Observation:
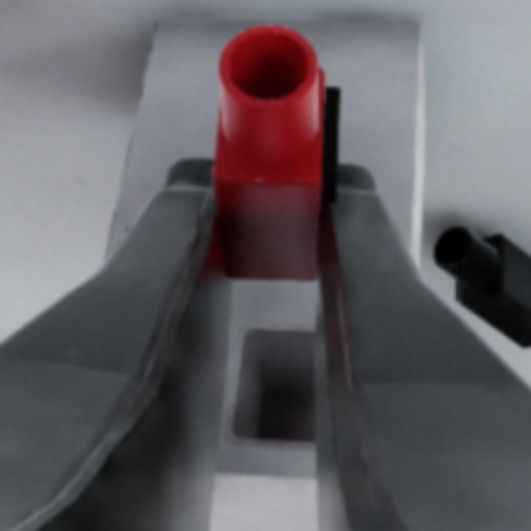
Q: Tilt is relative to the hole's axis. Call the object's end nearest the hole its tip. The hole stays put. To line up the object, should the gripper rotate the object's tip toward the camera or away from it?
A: Rotate the tip 5° toward the camera.

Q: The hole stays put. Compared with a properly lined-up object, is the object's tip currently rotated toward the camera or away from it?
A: The tip is rotated 5° away from the camera.

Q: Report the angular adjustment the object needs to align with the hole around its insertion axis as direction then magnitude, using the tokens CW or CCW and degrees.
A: CW 3

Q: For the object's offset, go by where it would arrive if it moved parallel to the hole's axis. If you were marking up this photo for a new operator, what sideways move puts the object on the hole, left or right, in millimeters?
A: Left, 3.3 mm

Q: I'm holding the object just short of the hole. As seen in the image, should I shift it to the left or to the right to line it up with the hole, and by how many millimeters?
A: To the left, 3.3 mm

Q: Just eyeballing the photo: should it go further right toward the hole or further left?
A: It should go further left.

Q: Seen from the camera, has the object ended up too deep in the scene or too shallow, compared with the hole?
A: Too deep

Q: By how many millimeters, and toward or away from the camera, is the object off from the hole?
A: 4.2 mm away from the camera.

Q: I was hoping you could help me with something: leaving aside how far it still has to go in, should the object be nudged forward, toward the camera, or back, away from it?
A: forward

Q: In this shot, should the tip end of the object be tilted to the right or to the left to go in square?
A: It should be tilted to the right.

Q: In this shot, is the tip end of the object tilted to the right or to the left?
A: It's tilted to the left.

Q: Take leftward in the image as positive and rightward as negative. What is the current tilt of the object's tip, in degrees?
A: 4°
